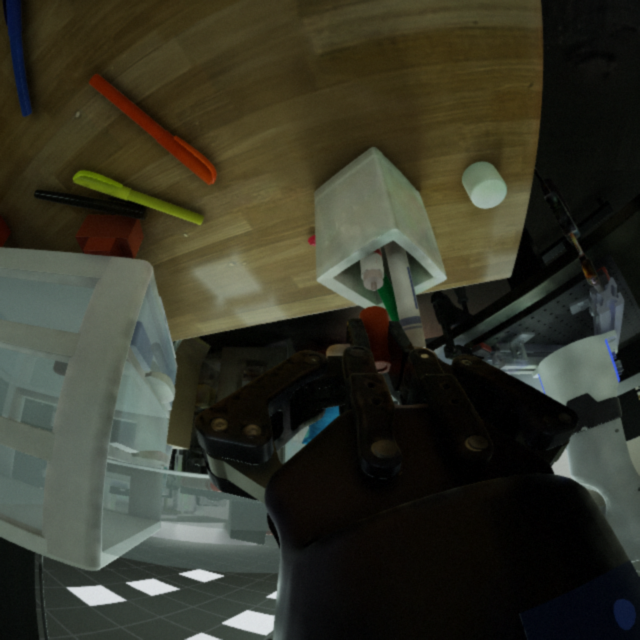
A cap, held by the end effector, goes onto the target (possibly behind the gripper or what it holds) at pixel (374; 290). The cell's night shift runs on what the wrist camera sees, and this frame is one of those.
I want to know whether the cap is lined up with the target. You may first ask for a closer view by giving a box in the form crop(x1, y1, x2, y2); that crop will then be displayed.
crop(300, 270, 420, 390)
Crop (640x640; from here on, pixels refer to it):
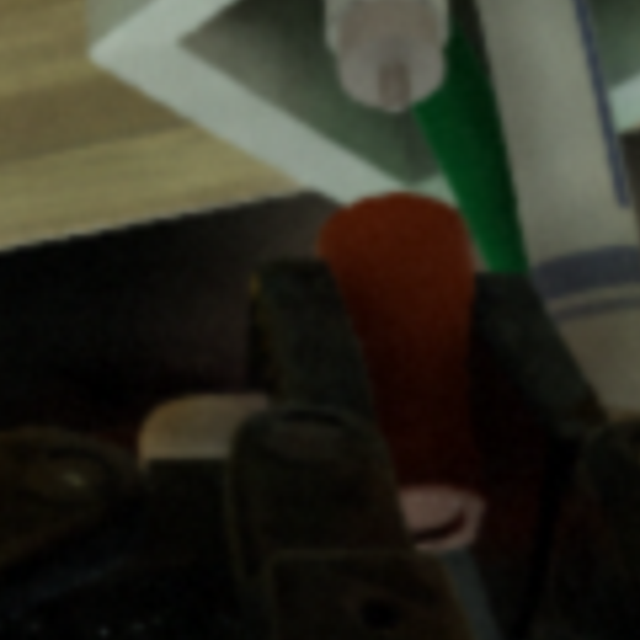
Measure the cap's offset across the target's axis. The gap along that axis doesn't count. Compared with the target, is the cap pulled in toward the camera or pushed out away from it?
Pulled in
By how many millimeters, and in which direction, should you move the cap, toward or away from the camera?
4 mm away from the camera
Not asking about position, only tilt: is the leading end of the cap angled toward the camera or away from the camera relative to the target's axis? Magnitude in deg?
Away, 7.3 degrees
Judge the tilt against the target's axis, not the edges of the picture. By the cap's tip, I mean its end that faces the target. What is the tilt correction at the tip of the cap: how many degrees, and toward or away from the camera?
7.3° toward the camera
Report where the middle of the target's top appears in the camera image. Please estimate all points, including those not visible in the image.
(396, 108)
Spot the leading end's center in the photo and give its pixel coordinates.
(392, 239)
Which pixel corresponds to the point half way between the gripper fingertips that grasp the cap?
(388, 352)
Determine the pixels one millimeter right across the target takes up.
9.0
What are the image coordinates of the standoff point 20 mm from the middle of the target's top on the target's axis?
(416, 264)
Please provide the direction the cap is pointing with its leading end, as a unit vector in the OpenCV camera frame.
[0.02, -0.80, 0.60]
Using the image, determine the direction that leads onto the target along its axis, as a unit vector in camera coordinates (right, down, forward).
[-0.01, -0.87, 0.50]
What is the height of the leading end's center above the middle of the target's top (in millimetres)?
19 mm
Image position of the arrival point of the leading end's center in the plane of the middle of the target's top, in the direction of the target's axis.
(374, 91)
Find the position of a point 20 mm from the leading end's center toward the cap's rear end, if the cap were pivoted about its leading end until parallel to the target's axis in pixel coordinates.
(412, 415)
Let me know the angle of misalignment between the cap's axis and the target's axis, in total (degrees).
7.3 degrees
